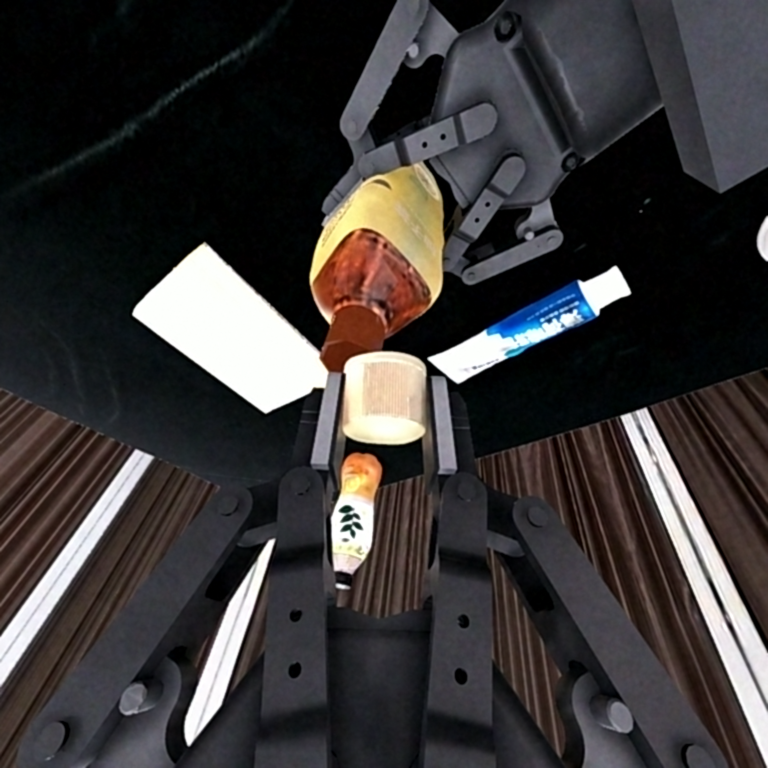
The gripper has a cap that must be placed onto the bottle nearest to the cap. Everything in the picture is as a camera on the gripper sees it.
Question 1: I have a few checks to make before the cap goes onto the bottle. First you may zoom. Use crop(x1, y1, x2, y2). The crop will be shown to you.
crop(270, 270, 500, 500)
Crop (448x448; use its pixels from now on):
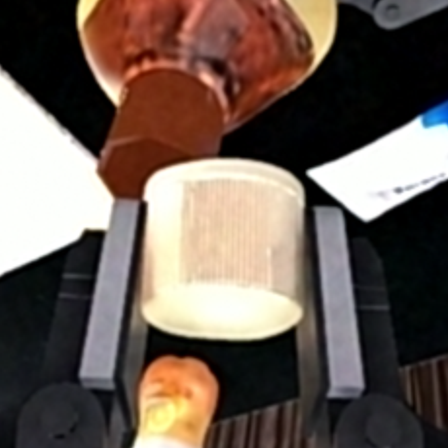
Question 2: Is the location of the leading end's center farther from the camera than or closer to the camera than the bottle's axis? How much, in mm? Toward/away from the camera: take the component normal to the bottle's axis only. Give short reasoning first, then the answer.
Leading end at (224, 194), bottle at (152, 178)
Gap along the axis ≈ 4.7 mm
Pushed straight on, it lands at (227, 178)
Its miss has a component of 16.9 px closer to the camera
Scale that way ≈ 3.49 px/mm
Offset = 16.9 / 3.49 = 4.8 mm
Answer: closer, 4.8 mm
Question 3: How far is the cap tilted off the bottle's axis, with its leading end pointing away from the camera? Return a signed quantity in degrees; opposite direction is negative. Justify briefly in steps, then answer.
Leading end at (224, 194)
20 mm back along its center line: (222, 289)
If it were straight, that would be at (210, 273)
The difference has a component of 16.8 px farther from the camera
At about 3.37 px/mm, that's 16.8 / 3.37 = 5.0 mm
Its tail end leans asin(5.0 / 20) = 14° that way, so its leading end points closer to the camera
Answer: -14
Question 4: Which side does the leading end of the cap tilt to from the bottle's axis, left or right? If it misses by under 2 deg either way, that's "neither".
left
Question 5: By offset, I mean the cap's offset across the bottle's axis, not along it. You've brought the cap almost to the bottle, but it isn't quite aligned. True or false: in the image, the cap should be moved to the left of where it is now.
True
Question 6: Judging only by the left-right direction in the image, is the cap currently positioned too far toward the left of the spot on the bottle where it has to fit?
No
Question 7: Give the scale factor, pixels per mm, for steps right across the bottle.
4.9
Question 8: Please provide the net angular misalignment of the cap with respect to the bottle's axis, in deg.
17 deg
